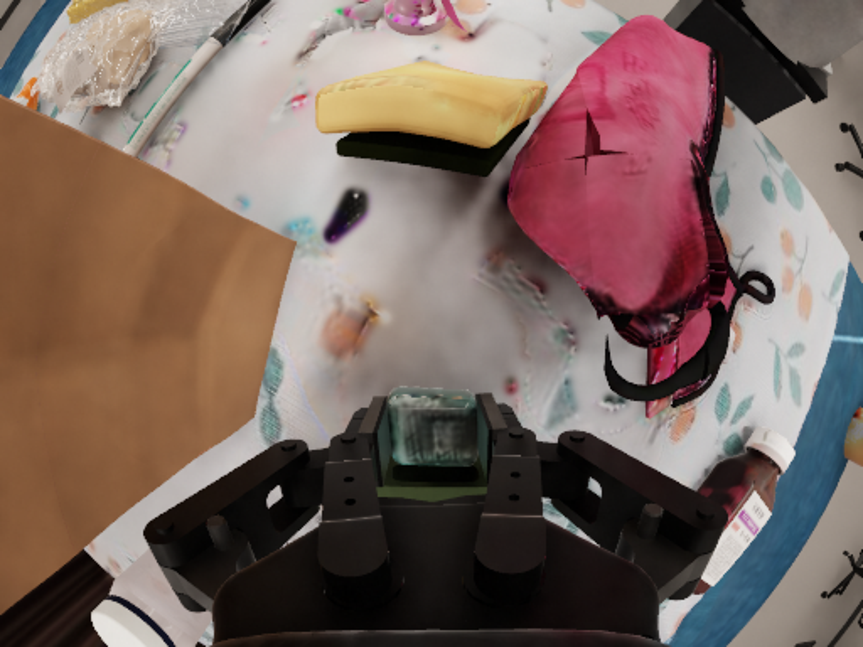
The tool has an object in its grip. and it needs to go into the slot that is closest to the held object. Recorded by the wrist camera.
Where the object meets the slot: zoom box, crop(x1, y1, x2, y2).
crop(340, 340, 530, 530)
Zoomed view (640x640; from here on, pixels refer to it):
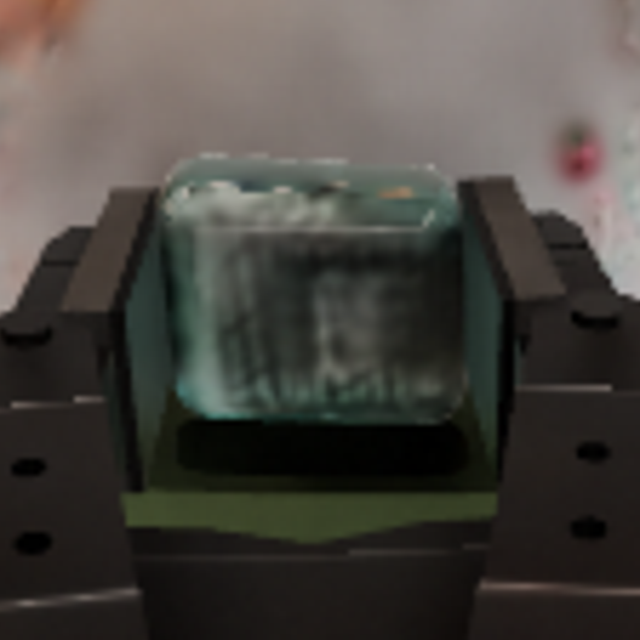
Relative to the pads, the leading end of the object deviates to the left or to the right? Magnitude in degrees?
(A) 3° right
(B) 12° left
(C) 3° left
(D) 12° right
C
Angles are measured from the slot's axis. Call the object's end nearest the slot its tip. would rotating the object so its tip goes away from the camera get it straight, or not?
no
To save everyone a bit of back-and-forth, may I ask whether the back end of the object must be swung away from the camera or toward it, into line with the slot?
Away
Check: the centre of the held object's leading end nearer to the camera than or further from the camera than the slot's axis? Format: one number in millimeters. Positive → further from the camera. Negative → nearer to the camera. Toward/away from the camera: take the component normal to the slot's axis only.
0.1
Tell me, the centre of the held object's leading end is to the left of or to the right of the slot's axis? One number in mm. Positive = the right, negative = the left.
-0.4
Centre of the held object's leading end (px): [319, 402]
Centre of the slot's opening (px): [321, 445]
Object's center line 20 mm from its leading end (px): [323, 261]
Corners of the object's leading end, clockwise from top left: [195, 372], [445, 380], [454, 432], [182, 423]
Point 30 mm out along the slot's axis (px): [326, 225]
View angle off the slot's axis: 64°
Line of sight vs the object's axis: 60°
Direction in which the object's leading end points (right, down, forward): [-0.02, 0.99, 0.15]
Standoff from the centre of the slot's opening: 6.1 mm
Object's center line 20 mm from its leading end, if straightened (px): [322, 255]
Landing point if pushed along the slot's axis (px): [318, 444]
